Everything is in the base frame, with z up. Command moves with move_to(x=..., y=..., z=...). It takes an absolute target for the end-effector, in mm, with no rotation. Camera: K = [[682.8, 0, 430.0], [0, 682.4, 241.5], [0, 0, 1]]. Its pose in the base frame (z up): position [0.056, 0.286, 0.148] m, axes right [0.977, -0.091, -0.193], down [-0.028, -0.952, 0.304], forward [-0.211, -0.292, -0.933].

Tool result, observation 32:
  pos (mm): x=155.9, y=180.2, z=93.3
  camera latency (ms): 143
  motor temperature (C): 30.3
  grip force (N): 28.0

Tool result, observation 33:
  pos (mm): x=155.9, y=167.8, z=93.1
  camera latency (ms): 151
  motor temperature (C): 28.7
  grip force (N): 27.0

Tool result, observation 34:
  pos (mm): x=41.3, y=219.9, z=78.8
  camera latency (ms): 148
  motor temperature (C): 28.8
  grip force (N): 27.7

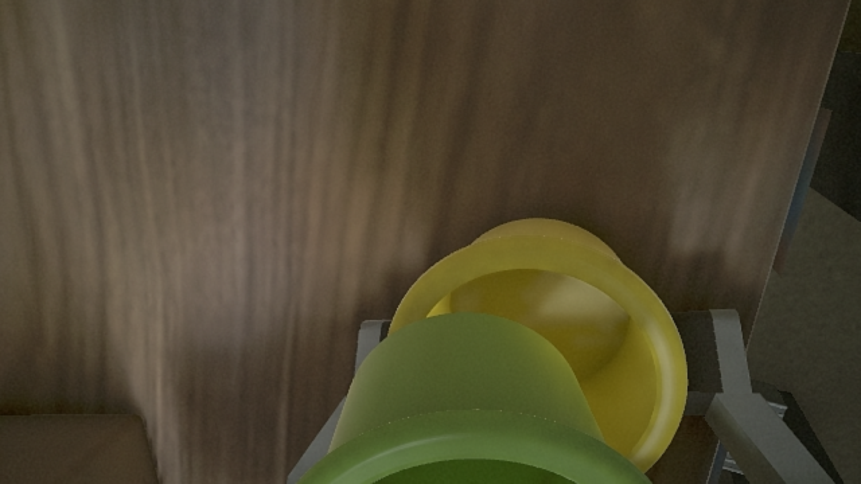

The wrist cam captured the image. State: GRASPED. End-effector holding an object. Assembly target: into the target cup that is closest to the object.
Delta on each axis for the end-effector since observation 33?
x=-114.6, y=52.1, z=-14.3

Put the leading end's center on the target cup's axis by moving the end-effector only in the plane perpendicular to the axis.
move_to(x=51.4, y=219.5, z=78.8)

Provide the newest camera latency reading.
148 ms
